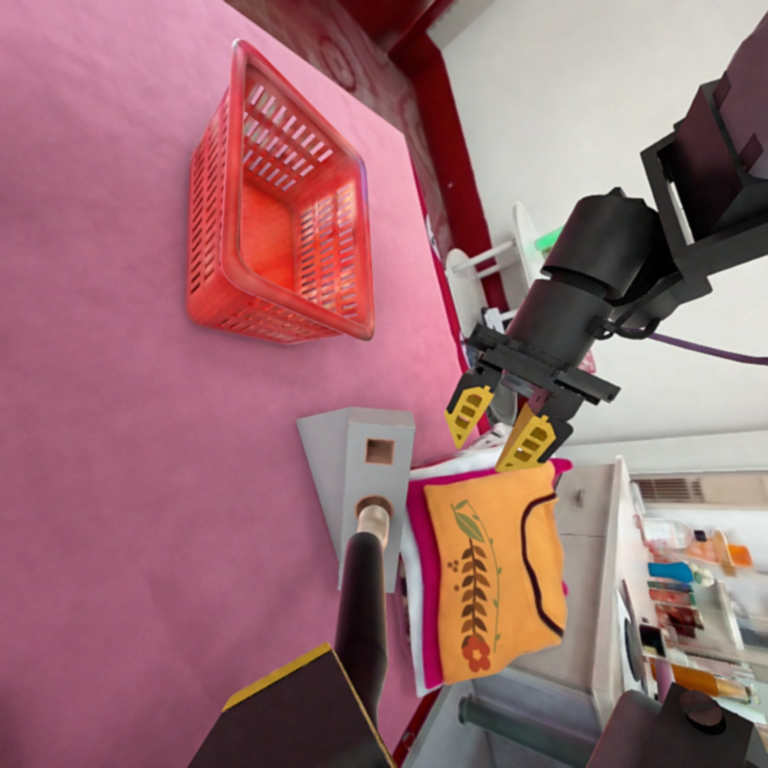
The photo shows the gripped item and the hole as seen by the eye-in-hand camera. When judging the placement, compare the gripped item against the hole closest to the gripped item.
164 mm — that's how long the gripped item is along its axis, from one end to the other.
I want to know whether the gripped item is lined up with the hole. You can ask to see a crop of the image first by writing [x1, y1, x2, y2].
[300, 500, 470, 670]
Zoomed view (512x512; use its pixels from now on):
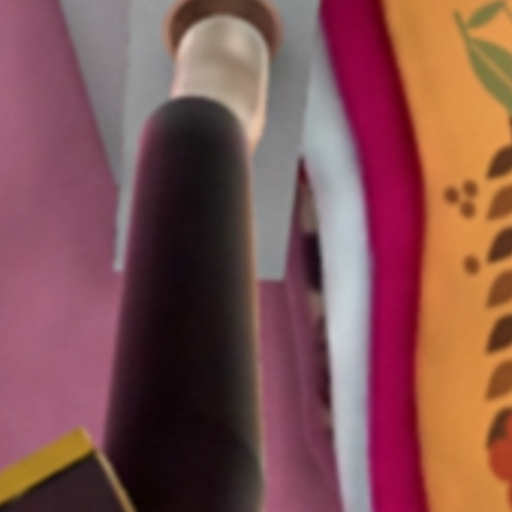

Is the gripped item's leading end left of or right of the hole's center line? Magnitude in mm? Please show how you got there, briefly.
Leading end at [222, 54], hole at [222, 32]
Gap along the axis ≈ 8.3 mm
Pushed straight in, it lands at [223, 33]
Its miss has a component of 0.3 px right
Scale that way ≈ 3.7 px/mm
Offset = 0.3 / 3.7 = 0.1 mm
Answer: right, 0.1 mm

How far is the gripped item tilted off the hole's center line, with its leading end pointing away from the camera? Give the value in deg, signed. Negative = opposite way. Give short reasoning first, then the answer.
If it were straight, the gripped item would be seen about 40° from end-on
It's seen about 28° from end-on
Its back end leans 40 - 28 = 12° towards the camera, so its leading end points away from the camera
Answer: 12

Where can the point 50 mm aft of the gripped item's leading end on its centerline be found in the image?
[220, 172]

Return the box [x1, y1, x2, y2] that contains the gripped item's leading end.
[178, 13, 266, 96]

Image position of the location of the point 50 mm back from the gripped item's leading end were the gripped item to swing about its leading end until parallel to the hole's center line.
[218, 215]

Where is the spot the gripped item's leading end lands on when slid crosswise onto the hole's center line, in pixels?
[222, 53]

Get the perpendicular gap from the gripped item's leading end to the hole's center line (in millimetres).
0.3 mm
